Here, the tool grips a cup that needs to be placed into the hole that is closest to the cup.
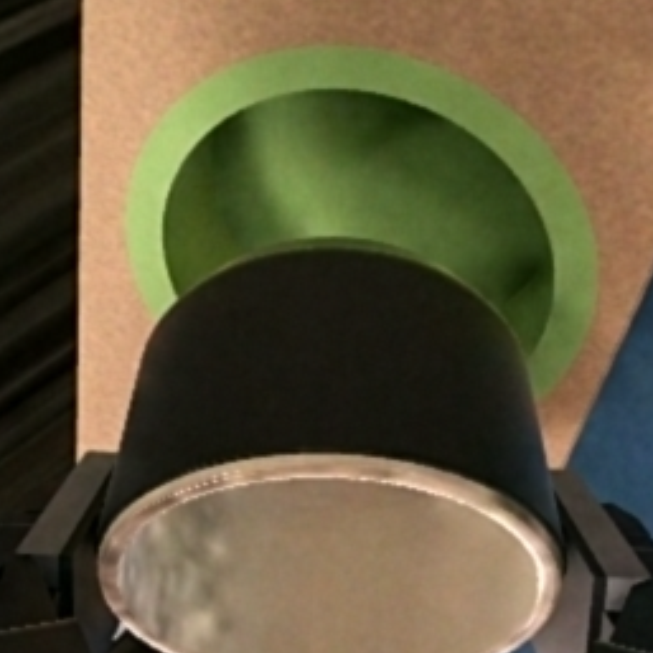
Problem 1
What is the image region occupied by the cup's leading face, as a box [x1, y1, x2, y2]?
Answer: [175, 230, 494, 442]
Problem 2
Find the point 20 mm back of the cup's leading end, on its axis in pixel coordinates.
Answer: (331, 456)
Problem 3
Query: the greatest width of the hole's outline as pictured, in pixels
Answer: 401
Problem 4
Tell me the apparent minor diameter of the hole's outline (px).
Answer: 322
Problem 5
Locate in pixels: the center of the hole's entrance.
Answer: (350, 274)
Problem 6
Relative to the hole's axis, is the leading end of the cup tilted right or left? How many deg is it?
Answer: 14 deg left
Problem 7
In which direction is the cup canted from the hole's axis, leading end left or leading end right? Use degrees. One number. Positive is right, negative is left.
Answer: -14
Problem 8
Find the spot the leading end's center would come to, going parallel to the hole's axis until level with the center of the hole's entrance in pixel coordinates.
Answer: (344, 319)
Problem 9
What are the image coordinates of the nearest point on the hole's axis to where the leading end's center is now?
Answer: (340, 302)
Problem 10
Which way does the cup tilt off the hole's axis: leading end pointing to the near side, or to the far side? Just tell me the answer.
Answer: near side
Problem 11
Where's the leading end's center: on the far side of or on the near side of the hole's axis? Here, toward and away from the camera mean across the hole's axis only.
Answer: far side
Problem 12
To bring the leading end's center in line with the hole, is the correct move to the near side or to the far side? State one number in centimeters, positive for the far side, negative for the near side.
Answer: -0.9
